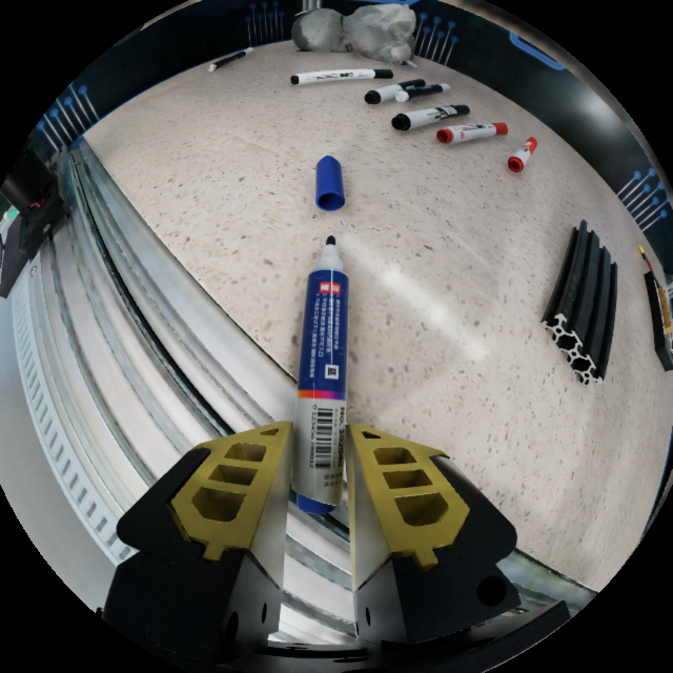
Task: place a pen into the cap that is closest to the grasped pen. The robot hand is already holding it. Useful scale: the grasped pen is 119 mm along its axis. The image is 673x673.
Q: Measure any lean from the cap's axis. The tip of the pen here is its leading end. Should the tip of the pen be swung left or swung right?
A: It should be swung left.
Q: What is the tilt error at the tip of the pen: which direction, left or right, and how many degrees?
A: Right, 6°
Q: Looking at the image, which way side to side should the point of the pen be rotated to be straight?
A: Left
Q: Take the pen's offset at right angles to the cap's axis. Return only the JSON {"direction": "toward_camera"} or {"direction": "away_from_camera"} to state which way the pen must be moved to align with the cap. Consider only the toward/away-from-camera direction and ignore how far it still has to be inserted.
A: {"direction": "toward_camera"}
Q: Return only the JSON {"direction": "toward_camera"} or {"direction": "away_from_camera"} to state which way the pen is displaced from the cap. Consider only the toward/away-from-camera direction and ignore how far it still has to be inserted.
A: {"direction": "away_from_camera"}
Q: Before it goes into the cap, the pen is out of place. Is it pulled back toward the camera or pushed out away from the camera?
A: Pushed out
